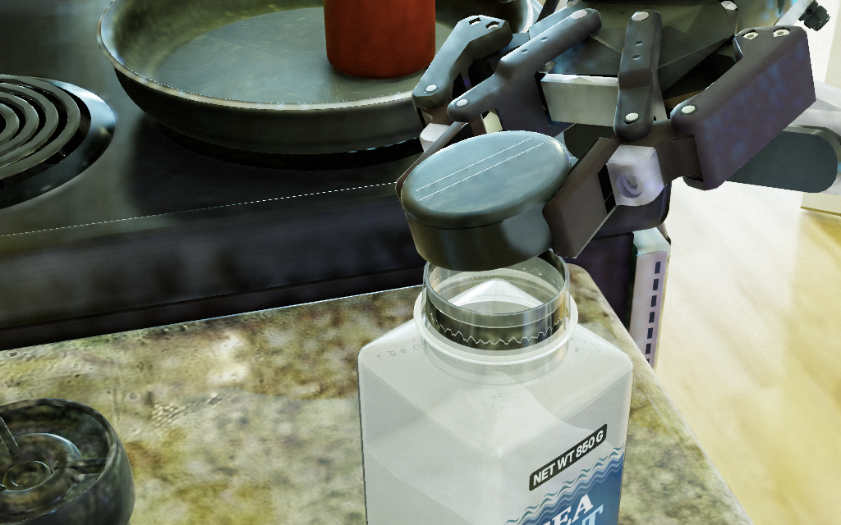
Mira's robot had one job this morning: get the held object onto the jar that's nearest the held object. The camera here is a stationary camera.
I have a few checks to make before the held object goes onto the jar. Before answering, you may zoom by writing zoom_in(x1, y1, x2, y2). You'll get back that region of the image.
zoom_in(330, 90, 620, 380)
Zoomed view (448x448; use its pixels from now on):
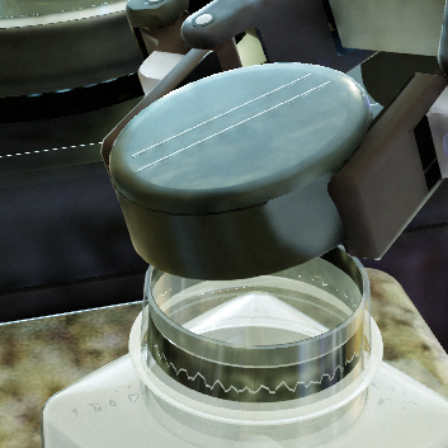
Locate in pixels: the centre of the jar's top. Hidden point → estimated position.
(256, 282)
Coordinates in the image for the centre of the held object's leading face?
(257, 206)
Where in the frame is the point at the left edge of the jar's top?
(143, 279)
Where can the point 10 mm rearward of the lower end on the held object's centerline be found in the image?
(246, 165)
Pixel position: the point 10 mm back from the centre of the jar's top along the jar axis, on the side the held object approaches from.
(257, 243)
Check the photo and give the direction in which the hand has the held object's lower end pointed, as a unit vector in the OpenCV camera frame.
[0.26, 0.81, 0.52]
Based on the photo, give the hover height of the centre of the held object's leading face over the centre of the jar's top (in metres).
0.019
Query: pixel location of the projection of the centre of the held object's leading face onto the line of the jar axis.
(258, 206)
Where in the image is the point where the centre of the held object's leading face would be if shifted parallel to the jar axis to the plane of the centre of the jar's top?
(255, 281)
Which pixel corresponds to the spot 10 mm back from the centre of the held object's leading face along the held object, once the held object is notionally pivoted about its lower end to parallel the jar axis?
(258, 164)
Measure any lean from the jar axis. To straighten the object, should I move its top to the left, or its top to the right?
Top to the right
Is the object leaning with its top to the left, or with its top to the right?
Top to the left
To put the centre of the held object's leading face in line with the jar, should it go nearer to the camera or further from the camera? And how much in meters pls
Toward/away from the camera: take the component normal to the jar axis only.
0.000 m
